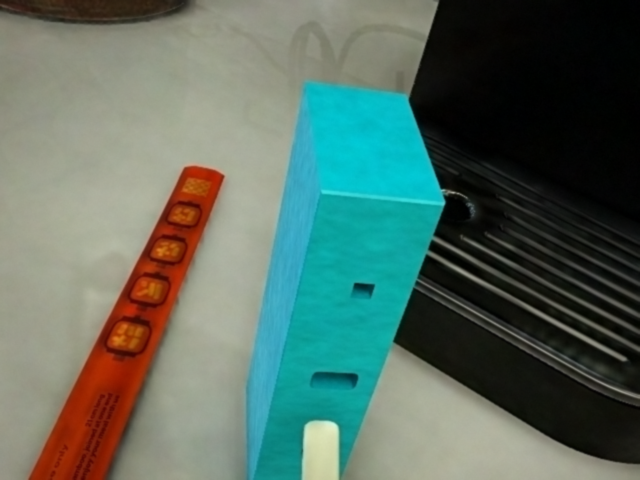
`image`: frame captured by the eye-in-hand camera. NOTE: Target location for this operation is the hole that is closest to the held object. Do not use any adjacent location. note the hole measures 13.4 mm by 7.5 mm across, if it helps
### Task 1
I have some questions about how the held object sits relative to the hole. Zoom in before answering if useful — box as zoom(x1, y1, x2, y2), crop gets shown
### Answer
zoom(250, 310, 420, 480)
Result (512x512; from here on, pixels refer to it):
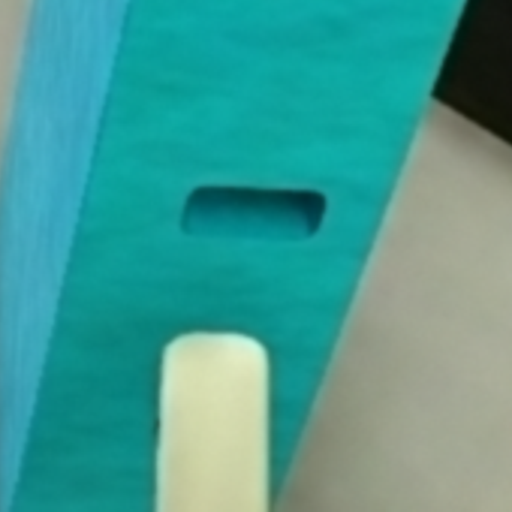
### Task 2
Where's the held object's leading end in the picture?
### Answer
x=215, y=339
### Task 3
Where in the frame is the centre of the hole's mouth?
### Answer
x=253, y=213
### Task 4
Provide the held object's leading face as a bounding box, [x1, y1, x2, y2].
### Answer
[165, 327, 265, 351]
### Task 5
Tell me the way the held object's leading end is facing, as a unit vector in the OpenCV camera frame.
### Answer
[0.02, -0.68, 0.73]
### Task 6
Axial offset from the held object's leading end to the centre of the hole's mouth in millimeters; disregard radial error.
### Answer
13 mm
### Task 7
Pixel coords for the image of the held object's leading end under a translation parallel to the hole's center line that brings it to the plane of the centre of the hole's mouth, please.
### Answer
x=203, y=222
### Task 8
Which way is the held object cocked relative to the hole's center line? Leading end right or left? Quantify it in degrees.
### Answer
right, 6°
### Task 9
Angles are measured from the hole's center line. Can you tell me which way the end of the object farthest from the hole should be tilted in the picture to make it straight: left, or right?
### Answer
Right
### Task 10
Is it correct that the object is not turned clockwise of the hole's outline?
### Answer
Yes
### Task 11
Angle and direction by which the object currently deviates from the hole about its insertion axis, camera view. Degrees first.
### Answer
10° counterclockwise
